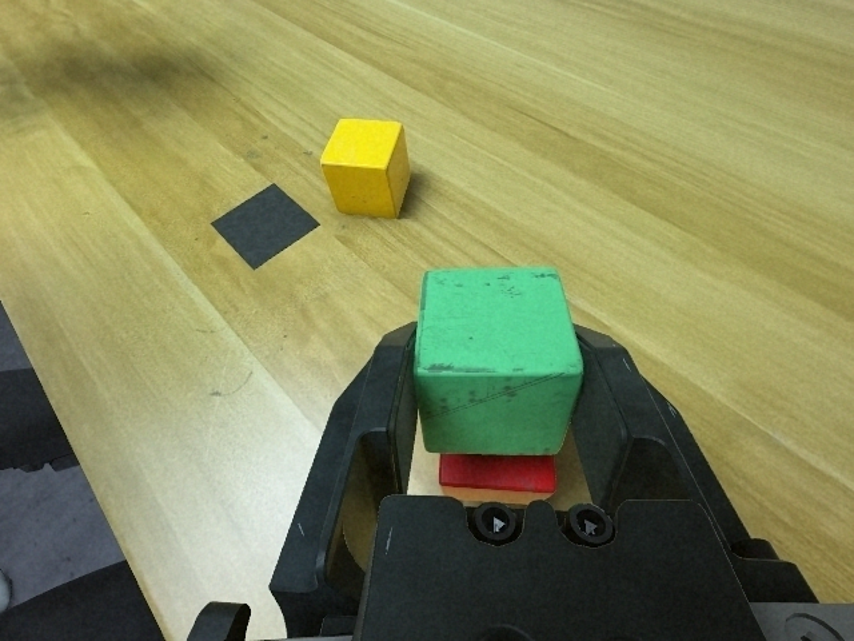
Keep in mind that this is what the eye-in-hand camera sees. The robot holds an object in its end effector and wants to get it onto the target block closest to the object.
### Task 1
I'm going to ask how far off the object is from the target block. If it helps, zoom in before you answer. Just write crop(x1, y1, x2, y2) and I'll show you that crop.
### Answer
crop(370, 170, 710, 510)
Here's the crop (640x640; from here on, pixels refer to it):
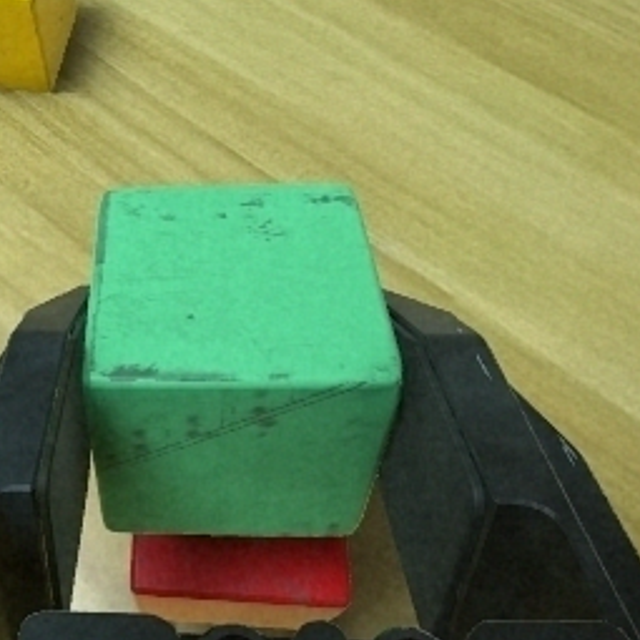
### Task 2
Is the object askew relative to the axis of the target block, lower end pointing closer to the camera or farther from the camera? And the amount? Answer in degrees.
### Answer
15° closer
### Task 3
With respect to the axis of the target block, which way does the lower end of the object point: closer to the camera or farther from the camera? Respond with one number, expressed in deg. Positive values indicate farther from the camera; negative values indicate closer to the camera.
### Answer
-15
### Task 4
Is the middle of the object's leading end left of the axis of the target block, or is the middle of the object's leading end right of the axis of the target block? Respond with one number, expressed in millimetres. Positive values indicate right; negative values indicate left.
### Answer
-4.8
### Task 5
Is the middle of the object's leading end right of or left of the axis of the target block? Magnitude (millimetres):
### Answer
4.8 mm left
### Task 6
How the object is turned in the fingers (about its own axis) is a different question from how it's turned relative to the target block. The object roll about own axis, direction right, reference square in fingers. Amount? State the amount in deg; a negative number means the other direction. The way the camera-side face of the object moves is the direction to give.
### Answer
1
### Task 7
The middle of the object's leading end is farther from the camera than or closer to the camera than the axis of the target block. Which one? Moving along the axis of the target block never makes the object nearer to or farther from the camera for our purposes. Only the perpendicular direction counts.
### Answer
farther
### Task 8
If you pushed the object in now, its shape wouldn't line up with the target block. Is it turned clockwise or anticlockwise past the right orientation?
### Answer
It's turned anticlockwise past it.
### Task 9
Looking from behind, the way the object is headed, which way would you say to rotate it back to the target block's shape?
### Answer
Clockwise.
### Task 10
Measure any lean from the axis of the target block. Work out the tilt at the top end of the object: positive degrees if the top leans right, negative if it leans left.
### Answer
-4°
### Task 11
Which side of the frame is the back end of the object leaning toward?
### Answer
Left
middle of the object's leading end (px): [222, 432]
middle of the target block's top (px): [238, 488]
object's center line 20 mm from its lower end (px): [226, 360]
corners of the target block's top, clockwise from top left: [138, 387], [338, 394], [355, 607], [127, 593]
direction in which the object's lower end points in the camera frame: [0.07, 0.71, 0.70]
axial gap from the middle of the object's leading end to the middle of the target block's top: 17.0 mm
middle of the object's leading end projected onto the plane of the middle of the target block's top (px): [218, 460]
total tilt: 16°
